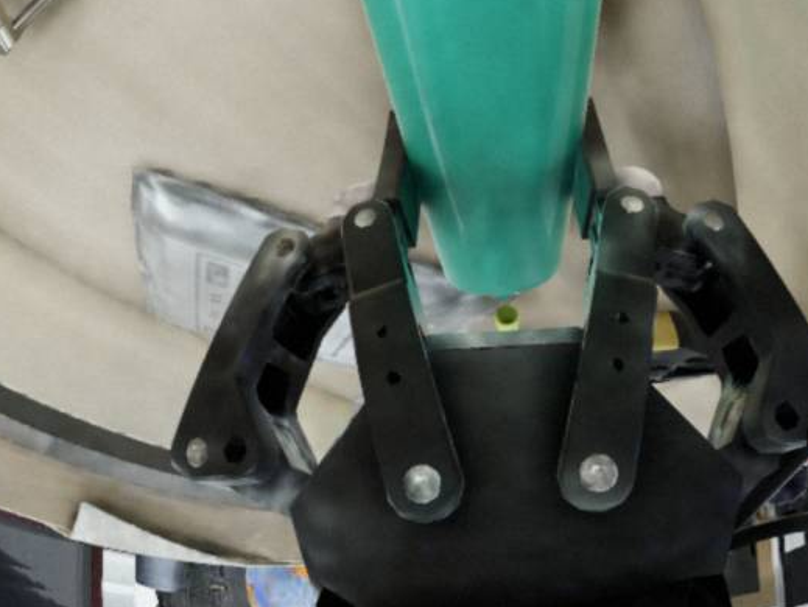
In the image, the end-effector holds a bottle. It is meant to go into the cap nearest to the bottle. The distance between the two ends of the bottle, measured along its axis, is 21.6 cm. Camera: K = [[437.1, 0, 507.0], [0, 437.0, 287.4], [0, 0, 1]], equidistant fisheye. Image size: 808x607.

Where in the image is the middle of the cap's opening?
[506, 315]

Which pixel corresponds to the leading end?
[503, 291]

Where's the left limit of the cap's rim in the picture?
[496, 316]

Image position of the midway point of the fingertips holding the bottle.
[492, 122]

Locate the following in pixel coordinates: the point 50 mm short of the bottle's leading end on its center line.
[499, 231]

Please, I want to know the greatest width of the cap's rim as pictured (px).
20 px

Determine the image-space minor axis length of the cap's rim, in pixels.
18 px

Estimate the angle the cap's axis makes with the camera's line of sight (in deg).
28 degrees

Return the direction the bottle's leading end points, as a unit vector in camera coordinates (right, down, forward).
[0.02, 0.43, 0.90]

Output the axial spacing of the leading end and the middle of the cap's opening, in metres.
0.015 m

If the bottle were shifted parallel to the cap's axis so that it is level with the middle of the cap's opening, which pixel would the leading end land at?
[505, 307]

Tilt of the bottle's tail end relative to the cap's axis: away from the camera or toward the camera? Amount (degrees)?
Toward, 6 degrees

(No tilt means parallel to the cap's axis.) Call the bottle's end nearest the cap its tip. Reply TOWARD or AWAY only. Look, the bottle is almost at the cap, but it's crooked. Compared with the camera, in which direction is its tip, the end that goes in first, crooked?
AWAY

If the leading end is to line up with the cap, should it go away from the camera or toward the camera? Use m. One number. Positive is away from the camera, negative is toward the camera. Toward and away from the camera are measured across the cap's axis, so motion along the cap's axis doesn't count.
-0.004

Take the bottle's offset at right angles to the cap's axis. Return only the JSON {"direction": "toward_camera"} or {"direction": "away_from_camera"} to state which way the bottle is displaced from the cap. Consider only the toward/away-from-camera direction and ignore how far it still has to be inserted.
{"direction": "away_from_camera"}

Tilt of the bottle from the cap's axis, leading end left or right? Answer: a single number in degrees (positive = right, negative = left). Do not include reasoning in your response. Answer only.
-1
